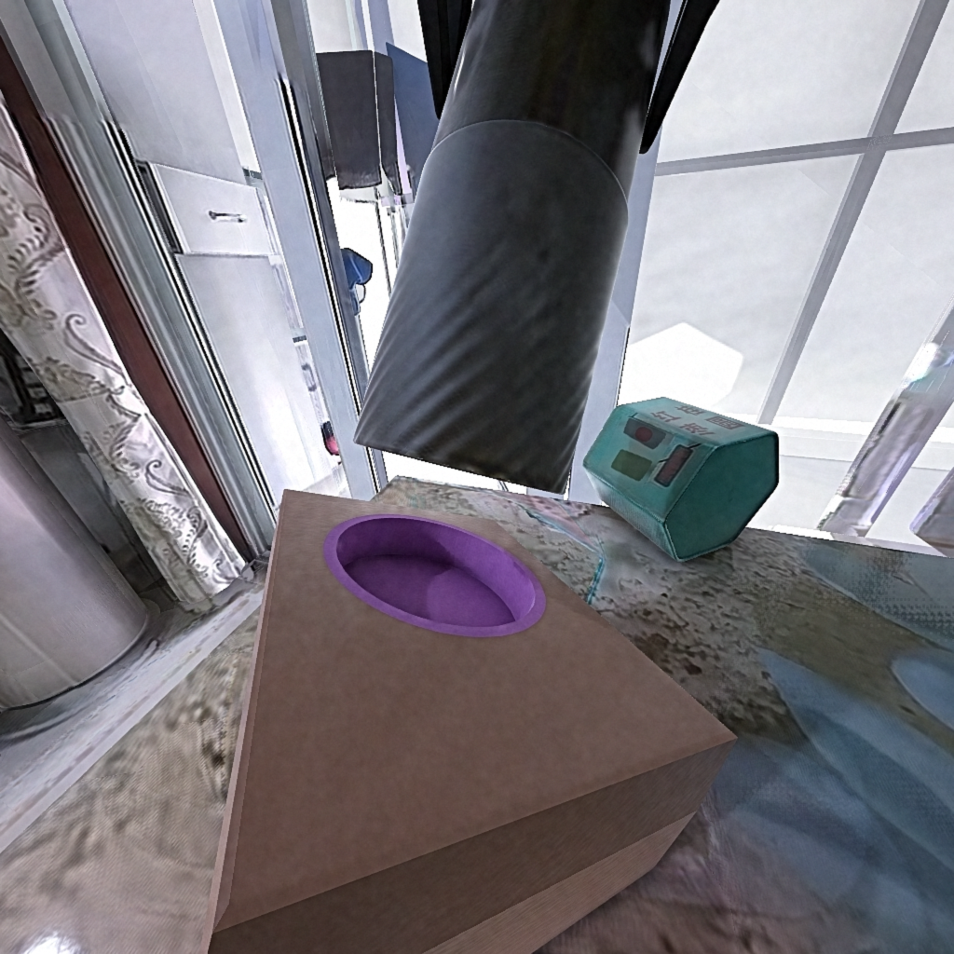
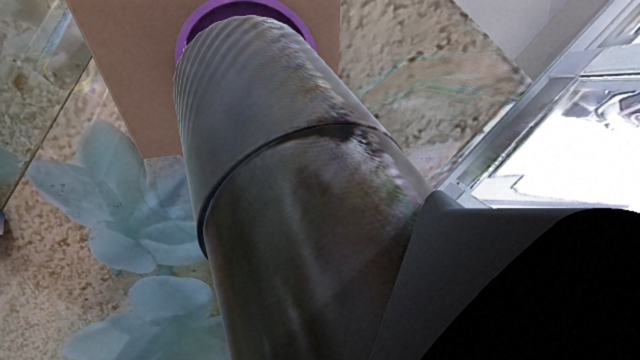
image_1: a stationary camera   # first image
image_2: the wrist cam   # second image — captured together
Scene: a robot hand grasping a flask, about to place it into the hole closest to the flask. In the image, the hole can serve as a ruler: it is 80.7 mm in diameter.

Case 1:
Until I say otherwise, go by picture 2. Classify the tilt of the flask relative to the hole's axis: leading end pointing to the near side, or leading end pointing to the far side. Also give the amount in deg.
Near side, 0.6°
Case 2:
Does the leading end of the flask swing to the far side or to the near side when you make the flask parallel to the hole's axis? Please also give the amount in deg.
Far side, 0.6°
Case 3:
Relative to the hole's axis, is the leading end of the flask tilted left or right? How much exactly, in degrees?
Left, 10.3°
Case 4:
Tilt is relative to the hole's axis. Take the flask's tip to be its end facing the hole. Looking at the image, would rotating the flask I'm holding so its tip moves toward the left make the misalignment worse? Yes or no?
Yes
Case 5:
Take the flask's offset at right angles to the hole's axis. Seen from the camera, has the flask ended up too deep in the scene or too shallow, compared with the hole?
Too shallow
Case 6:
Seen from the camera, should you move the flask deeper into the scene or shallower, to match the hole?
Deeper
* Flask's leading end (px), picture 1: (460, 469)
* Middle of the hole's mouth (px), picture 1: (440, 560)
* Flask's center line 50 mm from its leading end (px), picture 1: (492, 341)
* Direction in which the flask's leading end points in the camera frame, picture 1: [-0.24, 0.97, 0.02]
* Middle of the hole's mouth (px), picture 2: (250, 70)
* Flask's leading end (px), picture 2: (252, 93)
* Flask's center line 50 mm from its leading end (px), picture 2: (278, 145)
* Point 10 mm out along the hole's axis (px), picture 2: (251, 77)
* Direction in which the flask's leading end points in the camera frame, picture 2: [-0.37, -0.64, 0.67]
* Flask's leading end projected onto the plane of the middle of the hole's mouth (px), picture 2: (249, 64)
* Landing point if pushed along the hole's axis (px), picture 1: (431, 559)
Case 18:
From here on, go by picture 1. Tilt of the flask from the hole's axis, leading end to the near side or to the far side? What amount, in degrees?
Near side, 9.6°
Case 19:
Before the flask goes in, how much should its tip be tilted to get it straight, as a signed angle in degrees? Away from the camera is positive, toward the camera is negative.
+9.6°
